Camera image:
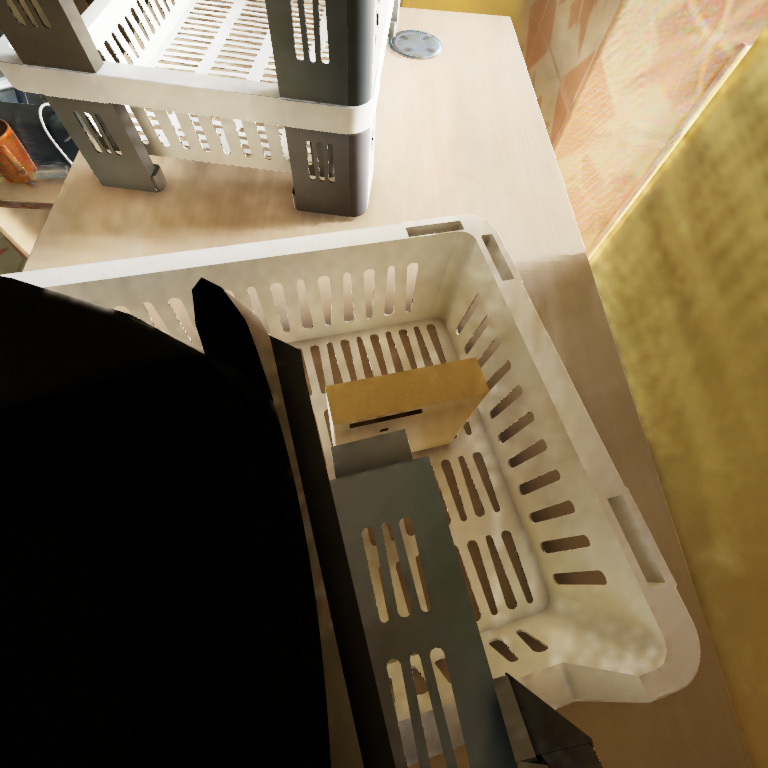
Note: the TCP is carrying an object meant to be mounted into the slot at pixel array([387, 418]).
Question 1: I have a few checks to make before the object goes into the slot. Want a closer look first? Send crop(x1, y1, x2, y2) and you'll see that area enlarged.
crop(160, 348, 580, 768)
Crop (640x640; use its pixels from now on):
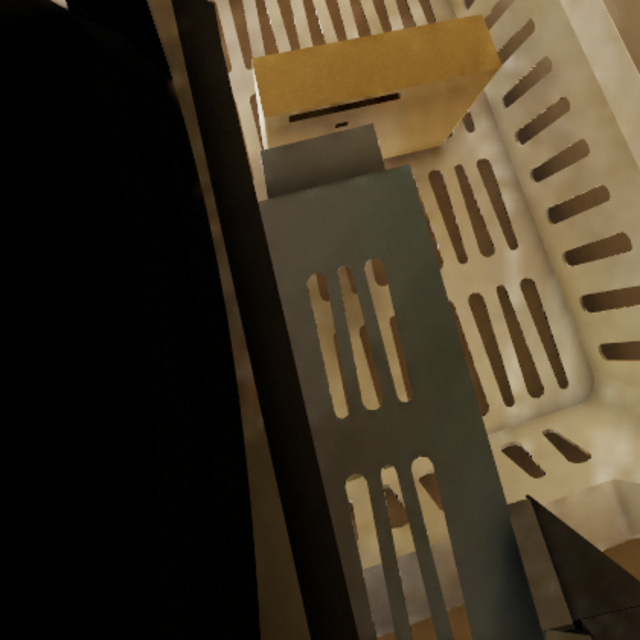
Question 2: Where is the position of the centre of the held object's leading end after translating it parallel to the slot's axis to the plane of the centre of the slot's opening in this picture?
[311, 116]
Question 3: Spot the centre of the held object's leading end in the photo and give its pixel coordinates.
[317, 139]
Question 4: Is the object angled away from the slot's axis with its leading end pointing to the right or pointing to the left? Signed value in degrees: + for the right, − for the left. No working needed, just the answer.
1
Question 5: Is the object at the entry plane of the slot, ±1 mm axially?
no
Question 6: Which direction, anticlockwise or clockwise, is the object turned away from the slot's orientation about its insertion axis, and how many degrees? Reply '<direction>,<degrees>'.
anticlockwise,9
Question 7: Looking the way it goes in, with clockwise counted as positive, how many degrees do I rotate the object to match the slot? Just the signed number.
+9
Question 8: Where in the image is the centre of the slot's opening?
[346, 107]
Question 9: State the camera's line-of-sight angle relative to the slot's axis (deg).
71
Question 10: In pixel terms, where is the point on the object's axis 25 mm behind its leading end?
[333, 213]
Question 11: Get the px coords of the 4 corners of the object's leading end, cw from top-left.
[259, 151], [373, 122], [374, 128], [263, 156]
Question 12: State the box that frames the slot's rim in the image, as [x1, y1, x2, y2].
[288, 91, 403, 122]
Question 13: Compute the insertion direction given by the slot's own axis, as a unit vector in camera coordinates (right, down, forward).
[-0.25, -0.88, 0.40]
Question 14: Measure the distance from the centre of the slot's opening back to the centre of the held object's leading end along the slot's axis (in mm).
9
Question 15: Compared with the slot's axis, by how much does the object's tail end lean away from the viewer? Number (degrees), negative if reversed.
-3
